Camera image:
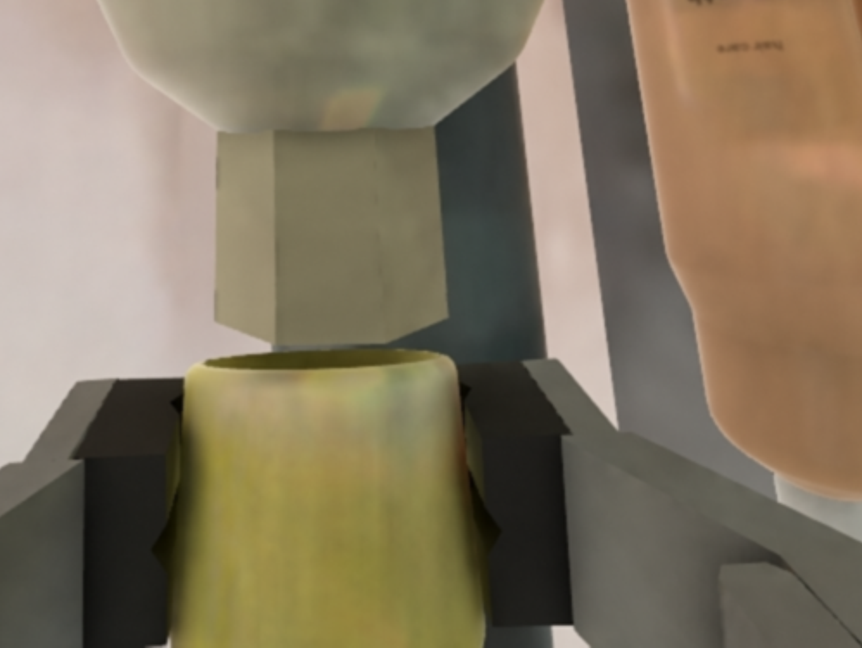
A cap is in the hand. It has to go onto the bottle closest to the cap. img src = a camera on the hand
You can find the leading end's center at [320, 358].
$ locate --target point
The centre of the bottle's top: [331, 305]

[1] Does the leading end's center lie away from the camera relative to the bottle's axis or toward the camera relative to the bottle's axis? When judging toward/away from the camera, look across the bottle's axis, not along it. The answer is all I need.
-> away

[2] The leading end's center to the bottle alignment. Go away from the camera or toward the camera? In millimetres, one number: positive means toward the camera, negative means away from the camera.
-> 5

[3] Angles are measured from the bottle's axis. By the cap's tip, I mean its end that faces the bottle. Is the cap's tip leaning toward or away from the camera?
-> It's leaning away from the camera.

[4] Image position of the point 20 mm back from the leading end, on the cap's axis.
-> [326, 570]

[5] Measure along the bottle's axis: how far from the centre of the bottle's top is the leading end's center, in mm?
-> 8 mm

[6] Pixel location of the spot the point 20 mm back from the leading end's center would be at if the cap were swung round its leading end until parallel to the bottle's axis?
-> [325, 545]

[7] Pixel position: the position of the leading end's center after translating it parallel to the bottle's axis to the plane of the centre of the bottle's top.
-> [318, 293]
